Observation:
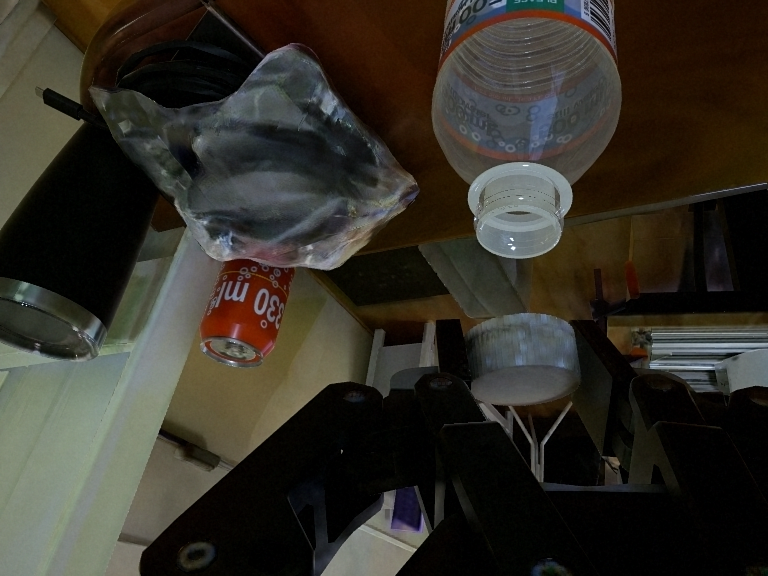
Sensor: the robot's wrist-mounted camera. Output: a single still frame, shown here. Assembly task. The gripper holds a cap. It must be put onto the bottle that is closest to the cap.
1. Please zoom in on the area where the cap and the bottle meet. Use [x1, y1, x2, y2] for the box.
[350, 180, 650, 480]
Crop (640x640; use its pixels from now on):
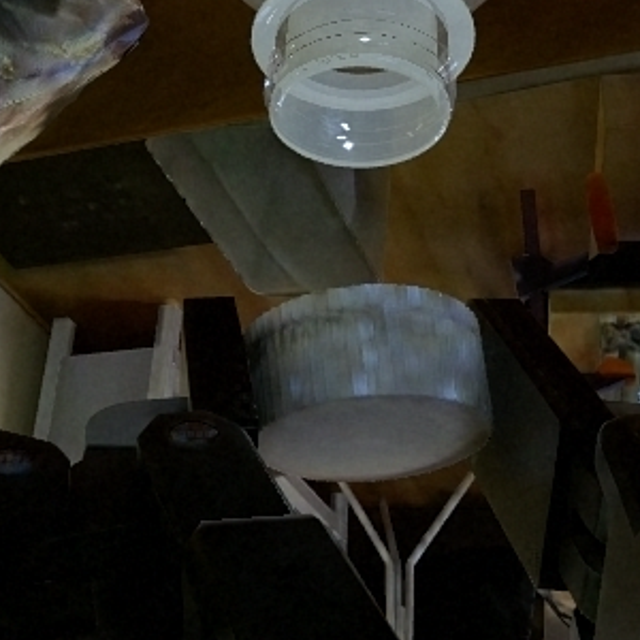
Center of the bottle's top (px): (358, 117)
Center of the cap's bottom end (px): (356, 337)
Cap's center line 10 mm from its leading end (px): (366, 408)
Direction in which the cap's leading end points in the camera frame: [0.00, -0.85, 0.52]
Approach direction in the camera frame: [0.15, -0.84, 0.51]
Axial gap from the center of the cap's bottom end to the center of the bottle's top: 33 mm
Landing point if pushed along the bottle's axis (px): (364, 134)
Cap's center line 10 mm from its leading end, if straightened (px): (354, 408)

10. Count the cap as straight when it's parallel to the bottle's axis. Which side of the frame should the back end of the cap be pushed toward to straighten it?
Left

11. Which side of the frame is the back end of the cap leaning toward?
Right

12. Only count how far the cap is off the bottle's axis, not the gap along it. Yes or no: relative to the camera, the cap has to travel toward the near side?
Yes

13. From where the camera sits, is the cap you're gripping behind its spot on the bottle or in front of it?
Behind
